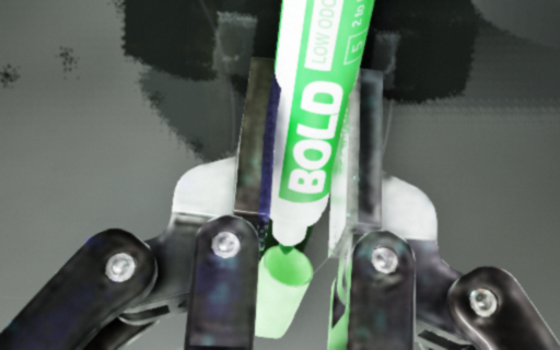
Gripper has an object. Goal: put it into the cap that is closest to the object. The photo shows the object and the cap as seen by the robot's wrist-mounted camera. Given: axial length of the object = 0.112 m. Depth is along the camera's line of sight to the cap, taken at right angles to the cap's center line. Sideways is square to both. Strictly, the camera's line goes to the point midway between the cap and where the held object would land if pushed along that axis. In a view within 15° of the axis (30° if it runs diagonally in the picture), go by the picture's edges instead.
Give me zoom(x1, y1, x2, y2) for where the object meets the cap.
zoom(210, 160, 370, 320)
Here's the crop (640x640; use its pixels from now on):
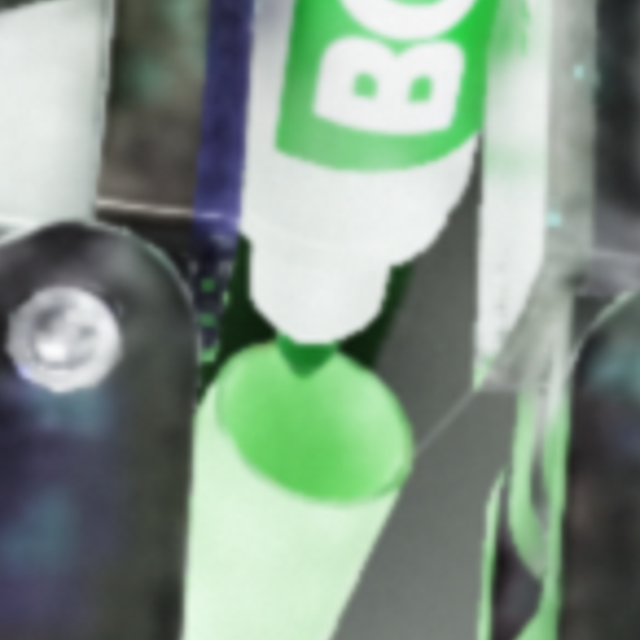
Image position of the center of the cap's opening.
[313, 422]
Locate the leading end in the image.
[302, 369]
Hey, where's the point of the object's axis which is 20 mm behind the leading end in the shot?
[334, 178]
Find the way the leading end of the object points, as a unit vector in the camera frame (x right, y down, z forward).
[-0.10, 0.71, 0.69]
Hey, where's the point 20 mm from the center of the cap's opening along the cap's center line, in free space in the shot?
[413, 234]
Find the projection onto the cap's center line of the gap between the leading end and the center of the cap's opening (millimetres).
3
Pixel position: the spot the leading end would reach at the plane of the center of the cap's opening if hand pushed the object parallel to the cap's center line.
[288, 397]
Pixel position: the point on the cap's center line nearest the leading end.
[328, 395]
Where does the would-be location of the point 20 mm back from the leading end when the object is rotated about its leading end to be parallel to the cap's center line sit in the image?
[401, 177]
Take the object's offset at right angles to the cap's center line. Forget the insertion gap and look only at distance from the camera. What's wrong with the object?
Too far from the camera.
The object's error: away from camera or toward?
Away from the camera.
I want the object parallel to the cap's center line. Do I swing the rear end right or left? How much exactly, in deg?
11 deg right
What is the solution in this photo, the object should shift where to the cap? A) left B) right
B
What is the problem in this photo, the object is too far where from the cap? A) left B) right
A
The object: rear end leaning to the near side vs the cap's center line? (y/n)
yes
